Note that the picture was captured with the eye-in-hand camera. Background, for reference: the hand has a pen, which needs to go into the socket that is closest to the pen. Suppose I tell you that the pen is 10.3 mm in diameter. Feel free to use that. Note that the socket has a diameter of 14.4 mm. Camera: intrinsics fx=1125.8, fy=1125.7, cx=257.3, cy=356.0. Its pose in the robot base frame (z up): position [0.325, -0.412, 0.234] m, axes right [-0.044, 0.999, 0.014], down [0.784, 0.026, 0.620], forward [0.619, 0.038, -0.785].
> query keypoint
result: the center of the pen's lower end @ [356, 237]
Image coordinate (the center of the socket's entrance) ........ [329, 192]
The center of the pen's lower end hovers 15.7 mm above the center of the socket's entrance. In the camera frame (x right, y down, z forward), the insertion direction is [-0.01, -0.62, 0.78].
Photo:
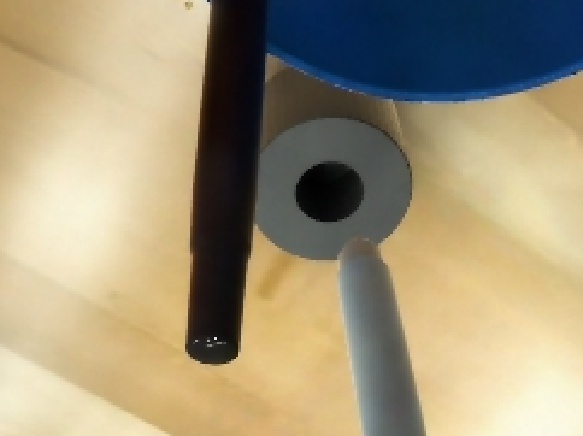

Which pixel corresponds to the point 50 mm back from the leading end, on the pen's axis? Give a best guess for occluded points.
[386, 399]
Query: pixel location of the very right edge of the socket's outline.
[363, 187]
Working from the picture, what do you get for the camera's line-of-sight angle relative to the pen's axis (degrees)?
33°
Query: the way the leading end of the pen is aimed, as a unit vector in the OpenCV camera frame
[-0.03, -0.61, 0.79]
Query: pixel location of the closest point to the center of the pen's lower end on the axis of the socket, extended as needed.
[334, 232]
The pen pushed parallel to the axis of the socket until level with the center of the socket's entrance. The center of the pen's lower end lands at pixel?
[349, 197]
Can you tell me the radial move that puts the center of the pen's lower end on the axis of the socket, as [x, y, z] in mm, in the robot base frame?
[-0.9, -4.4, 0.0]
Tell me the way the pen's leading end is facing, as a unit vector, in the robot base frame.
[0.01, -0.02, -1.00]
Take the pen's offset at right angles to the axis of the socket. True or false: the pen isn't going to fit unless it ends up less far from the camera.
True
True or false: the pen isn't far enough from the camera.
False
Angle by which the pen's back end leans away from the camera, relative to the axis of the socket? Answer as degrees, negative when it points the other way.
0
